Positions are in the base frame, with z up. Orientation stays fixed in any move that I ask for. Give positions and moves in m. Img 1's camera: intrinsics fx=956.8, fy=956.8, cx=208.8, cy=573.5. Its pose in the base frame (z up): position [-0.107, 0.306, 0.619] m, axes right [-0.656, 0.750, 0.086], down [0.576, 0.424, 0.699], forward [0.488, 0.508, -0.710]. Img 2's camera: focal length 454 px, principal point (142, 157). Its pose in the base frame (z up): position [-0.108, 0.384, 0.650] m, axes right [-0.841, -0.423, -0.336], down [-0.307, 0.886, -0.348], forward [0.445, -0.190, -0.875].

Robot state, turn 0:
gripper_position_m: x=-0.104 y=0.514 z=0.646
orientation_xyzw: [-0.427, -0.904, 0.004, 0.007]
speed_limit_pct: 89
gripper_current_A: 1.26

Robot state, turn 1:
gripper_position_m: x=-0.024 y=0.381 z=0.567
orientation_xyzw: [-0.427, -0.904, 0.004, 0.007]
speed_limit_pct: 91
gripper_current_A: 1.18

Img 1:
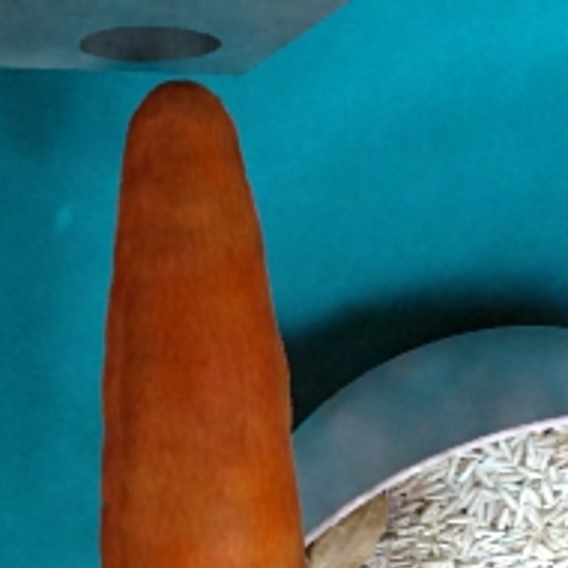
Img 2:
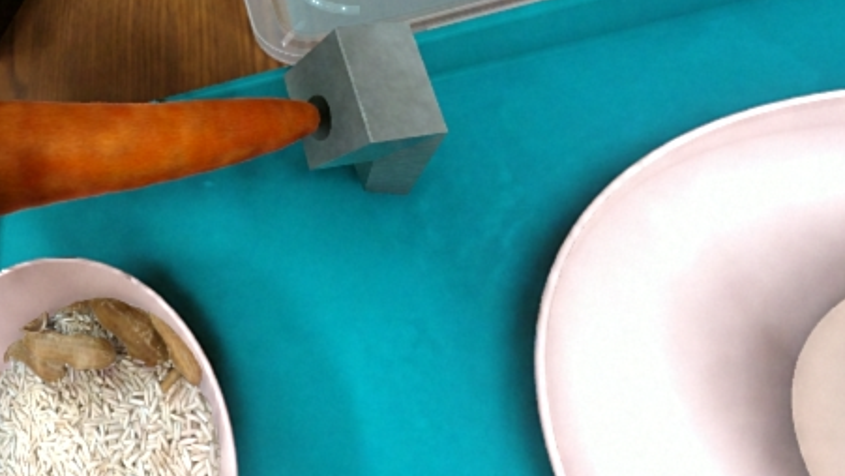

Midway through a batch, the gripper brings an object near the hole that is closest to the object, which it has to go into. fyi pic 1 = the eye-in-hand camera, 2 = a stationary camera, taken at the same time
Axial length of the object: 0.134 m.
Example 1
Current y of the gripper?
0.381
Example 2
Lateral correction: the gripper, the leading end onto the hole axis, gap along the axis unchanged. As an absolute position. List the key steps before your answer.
Now at x=-0.024 y=0.381 z=0.567
Move by x=0.003 y=0.000 z=-0.004
x: -0.024 + 0.003 = -0.021
y: 0.381 + 0.000 = 0.381
z: 0.567 - 0.004 = 0.563
Answer: x=-0.021 y=0.381 z=0.563
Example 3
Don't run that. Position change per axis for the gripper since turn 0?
x=0.080 y=-0.133 z=-0.079
